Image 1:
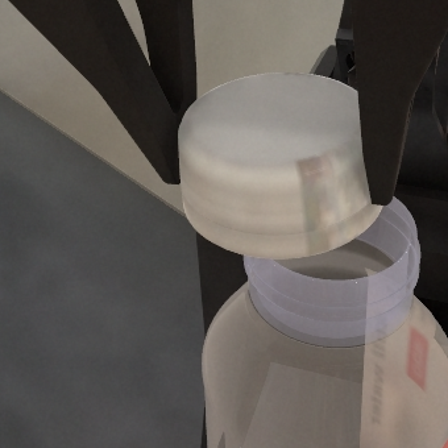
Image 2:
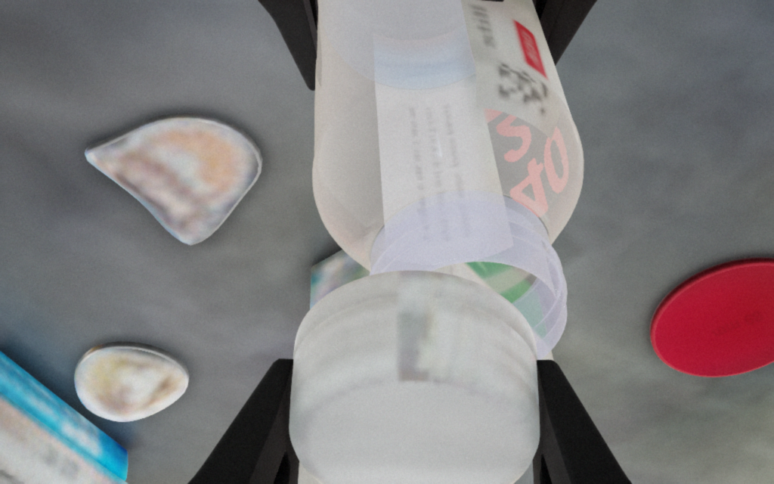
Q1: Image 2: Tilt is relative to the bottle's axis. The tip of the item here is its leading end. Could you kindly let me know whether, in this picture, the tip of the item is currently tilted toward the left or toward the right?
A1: The tip is tilted toward the right.
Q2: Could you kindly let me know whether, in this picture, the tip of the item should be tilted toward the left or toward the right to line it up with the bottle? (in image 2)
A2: The tip should be tilted toward the left.
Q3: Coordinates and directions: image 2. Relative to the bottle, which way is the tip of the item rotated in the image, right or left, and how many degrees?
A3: Right, 5 degrees
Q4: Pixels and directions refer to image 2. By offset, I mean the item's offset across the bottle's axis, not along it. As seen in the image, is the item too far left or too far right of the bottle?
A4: Too far left
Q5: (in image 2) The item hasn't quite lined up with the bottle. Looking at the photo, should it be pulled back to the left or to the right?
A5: It should be pulled back to the right.
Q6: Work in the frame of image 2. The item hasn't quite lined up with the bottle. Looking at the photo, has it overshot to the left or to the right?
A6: It has overshot to the left.
